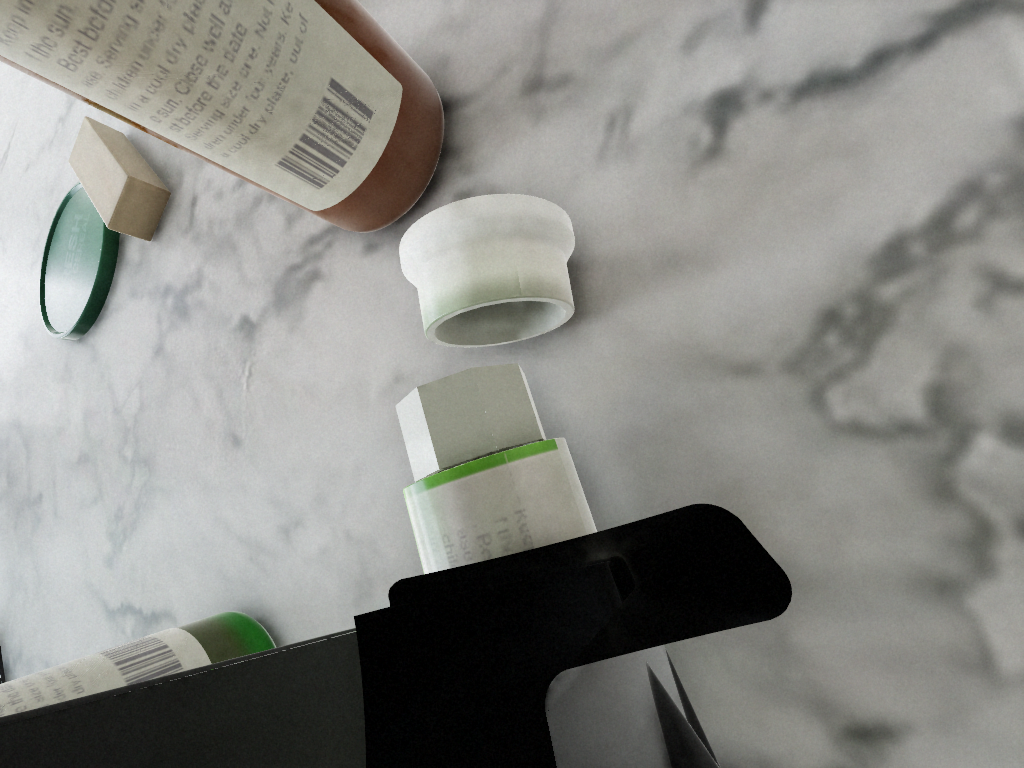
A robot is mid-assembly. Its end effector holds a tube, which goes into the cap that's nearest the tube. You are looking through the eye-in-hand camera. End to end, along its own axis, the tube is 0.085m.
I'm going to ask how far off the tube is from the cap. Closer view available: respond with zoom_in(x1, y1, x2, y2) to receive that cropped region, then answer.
zoom_in(260, 200, 640, 580)
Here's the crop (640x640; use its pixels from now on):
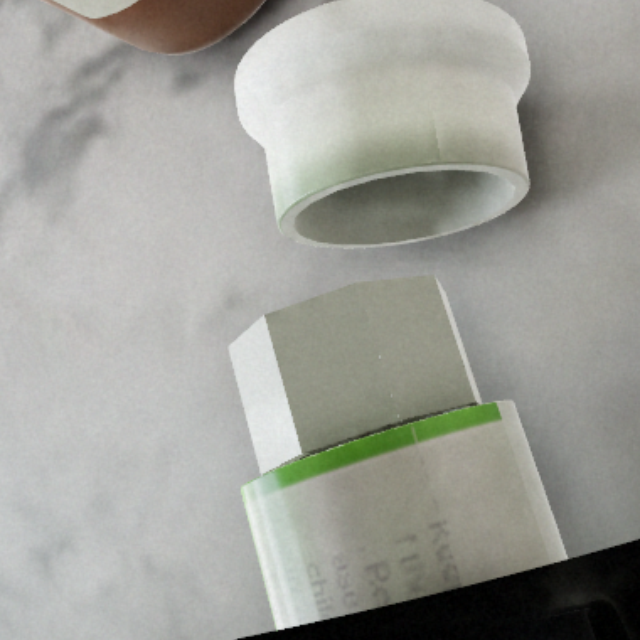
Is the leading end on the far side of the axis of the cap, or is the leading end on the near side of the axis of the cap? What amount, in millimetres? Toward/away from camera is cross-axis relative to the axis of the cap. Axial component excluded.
3.5 mm to the near side
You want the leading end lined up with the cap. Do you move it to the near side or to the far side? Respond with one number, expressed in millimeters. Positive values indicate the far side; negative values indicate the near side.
3.5
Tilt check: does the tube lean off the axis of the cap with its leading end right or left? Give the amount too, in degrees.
8.1° left
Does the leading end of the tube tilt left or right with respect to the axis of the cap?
left
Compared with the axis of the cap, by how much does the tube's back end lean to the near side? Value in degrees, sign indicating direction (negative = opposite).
4.2
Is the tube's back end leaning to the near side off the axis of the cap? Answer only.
yes
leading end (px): [341, 318]
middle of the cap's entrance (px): [405, 212]
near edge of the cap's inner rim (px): [405, 173]
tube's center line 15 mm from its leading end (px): [382, 455]
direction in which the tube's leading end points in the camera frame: [-0.30, -0.93, 0.22]
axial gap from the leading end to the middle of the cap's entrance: 11.6 mm
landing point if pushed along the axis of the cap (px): [325, 214]
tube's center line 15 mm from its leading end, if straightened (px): [362, 460]
